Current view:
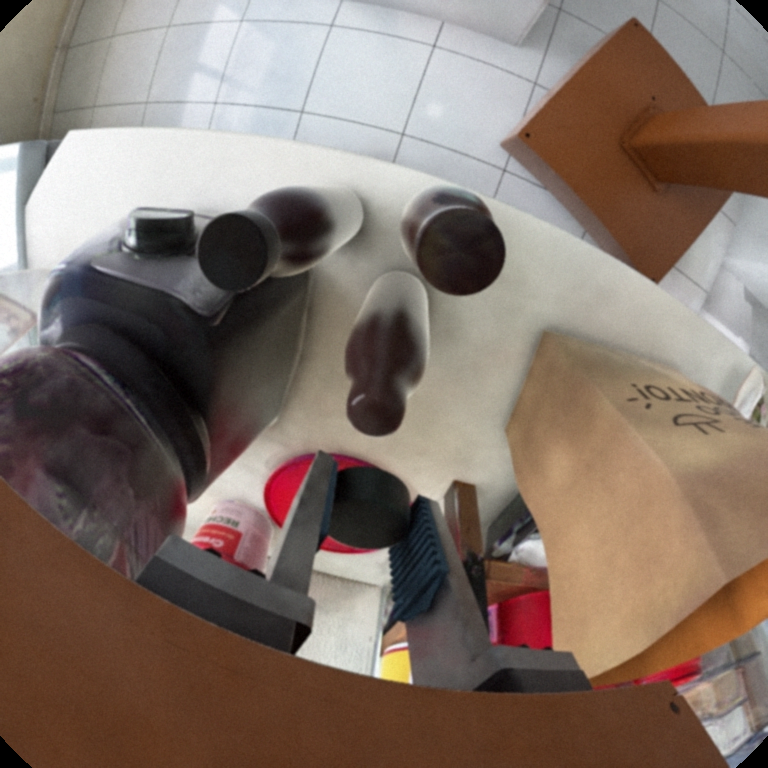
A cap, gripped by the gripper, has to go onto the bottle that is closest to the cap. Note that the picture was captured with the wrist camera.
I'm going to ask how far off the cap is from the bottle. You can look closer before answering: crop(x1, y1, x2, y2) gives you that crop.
crop(270, 360, 450, 540)
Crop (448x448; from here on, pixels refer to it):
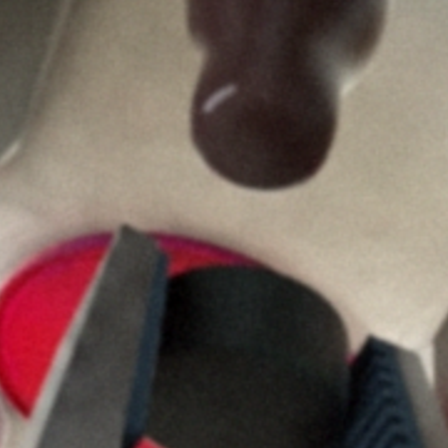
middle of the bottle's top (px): (258, 147)
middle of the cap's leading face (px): (243, 335)
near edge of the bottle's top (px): (267, 97)
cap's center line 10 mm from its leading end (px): (233, 388)
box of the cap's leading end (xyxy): [138, 261, 349, 397]
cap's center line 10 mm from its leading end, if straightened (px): (234, 387)
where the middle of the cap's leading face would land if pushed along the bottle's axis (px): (270, 181)
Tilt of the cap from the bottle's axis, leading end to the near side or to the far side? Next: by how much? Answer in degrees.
1.6° to the near side
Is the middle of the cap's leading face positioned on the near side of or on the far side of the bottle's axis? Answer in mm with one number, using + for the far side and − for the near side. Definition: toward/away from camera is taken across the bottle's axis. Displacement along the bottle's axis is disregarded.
7
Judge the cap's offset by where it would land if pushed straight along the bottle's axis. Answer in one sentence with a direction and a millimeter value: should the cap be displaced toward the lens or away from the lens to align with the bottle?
It should be displaced 7 mm toward the lens.
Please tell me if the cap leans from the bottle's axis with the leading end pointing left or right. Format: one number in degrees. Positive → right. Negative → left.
0.0
